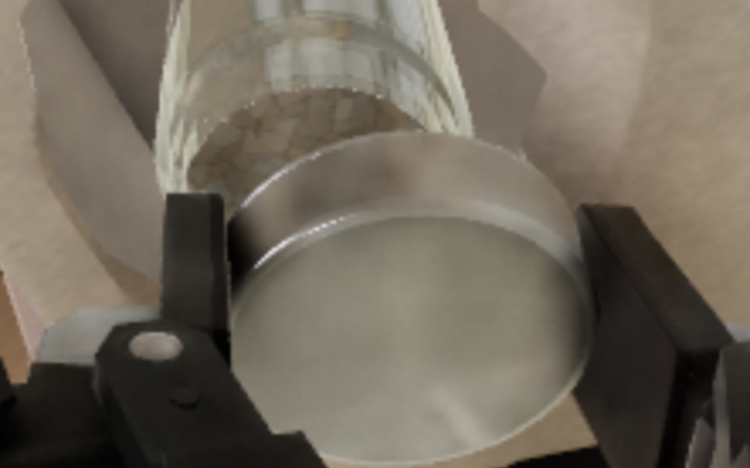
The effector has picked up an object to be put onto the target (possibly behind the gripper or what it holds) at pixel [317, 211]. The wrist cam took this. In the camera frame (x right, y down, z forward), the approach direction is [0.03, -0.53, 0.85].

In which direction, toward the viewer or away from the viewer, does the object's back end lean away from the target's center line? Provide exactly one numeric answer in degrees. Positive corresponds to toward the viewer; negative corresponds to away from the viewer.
-9
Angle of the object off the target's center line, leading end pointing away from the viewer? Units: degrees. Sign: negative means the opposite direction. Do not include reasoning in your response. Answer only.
-9
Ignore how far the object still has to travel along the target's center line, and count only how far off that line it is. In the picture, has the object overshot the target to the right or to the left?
It has overshot to the right.
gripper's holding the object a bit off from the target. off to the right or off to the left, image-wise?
to the right
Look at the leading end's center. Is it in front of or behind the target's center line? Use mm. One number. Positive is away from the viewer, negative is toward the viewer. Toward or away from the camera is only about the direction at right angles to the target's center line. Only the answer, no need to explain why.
+4.4
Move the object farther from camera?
No
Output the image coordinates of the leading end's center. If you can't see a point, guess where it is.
(394, 272)
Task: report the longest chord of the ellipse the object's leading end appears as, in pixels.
368 px
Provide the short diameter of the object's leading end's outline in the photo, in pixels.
262 px
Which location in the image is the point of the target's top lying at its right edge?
(472, 192)
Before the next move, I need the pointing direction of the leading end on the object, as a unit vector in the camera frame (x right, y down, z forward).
[-0.01, -0.66, 0.76]
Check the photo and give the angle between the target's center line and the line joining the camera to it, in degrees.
32°
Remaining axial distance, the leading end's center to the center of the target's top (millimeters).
9.0 mm
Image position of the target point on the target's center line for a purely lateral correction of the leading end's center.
(321, 251)
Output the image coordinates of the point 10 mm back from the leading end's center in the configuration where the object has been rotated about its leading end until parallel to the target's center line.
(402, 320)
